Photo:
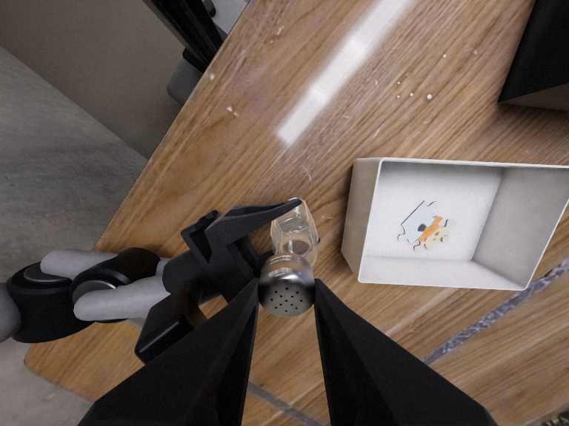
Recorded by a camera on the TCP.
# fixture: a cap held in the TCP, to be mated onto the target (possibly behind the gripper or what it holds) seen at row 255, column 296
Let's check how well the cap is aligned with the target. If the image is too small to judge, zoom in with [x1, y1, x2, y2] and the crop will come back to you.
[240, 220, 360, 340]
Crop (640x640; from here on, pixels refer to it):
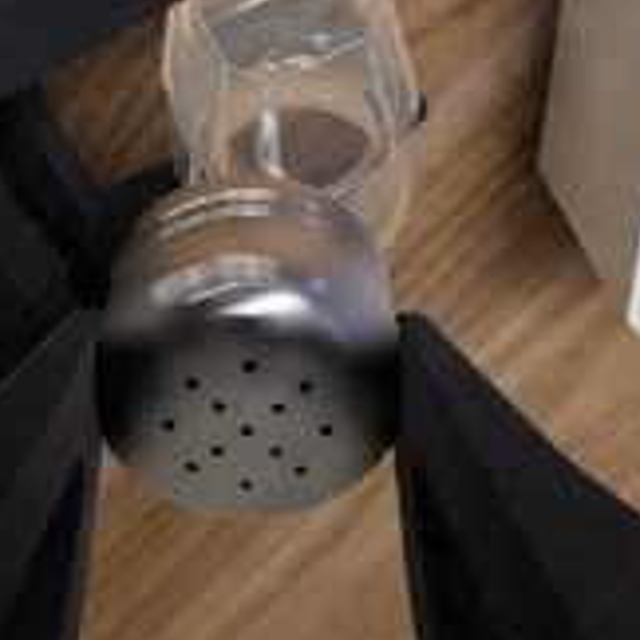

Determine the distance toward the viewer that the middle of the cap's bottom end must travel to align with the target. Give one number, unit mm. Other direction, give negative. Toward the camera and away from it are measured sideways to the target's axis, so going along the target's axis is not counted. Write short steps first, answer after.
Leading end at (249, 289), target at (299, 191)
Gap along the axis ≈ 15.5 mm
Pushed straight on, it lands at (250, 221)
Its miss has a component of 29.5 px away from the viewer
Scale that way ≈ 6.53 px/mm
Offset = 29.5 / 6.53 = 4.5 mm
Final answer: 4.5

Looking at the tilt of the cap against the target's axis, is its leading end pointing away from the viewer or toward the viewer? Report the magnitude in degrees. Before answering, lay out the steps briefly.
Leading end at (249, 289)
20 mm back along its center line: (248, 421)
If it were straight, that would be at (247, 405)
The difference has a component of 16.5 px away from the viewer
At about 8.13 px/mm, that's 16.5 / 8.13 = 2.0 mm
Its rear end leans asin(2.0 / 20) = 6° that way, so its leading end points toward the viewer
Final answer: Toward, 6 degrees

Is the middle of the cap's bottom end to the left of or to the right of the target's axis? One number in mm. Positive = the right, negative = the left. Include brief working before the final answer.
Leading end at (249, 289), target at (299, 191)
Gap along the axis ≈ 15.5 mm
Pushed straight on, it lands at (250, 221)
Its miss has a component of 50.1 px to the left
Scale that way ≈ 7.37 px/mm
Offset = 50.1 / 7.37 = 6.8 mm
Final answer: -6.8

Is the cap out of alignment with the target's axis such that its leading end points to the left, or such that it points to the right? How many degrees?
0 degrees

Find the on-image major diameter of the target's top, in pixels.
221 px

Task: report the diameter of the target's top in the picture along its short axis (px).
194 px

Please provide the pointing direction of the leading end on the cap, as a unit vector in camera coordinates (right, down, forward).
[0.02, -0.37, 0.93]

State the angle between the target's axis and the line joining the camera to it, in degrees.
29 degrees

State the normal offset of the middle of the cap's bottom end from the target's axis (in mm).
8.2 mm
